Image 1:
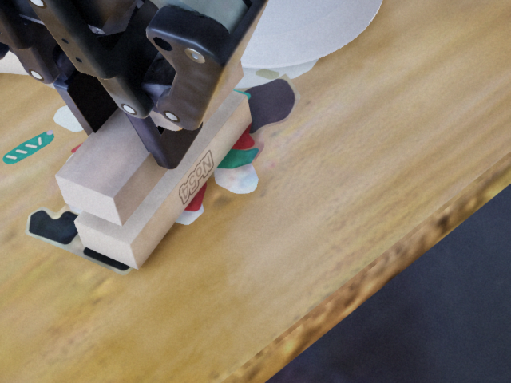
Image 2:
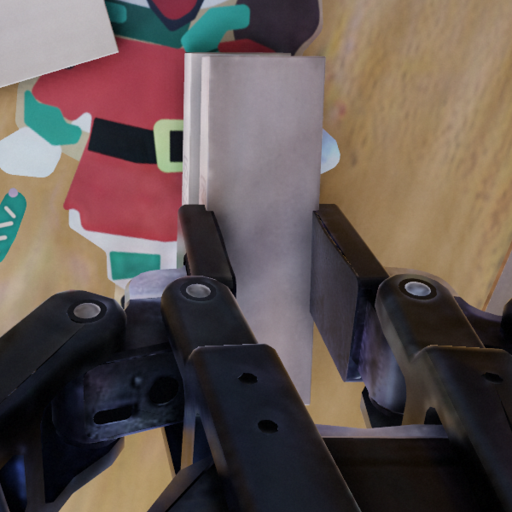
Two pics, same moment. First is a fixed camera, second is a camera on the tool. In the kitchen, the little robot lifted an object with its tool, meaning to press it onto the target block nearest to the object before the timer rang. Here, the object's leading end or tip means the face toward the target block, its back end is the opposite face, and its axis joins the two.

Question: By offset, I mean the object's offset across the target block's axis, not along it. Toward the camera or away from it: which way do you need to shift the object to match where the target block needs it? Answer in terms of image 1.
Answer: Away
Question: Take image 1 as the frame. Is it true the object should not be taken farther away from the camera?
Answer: No
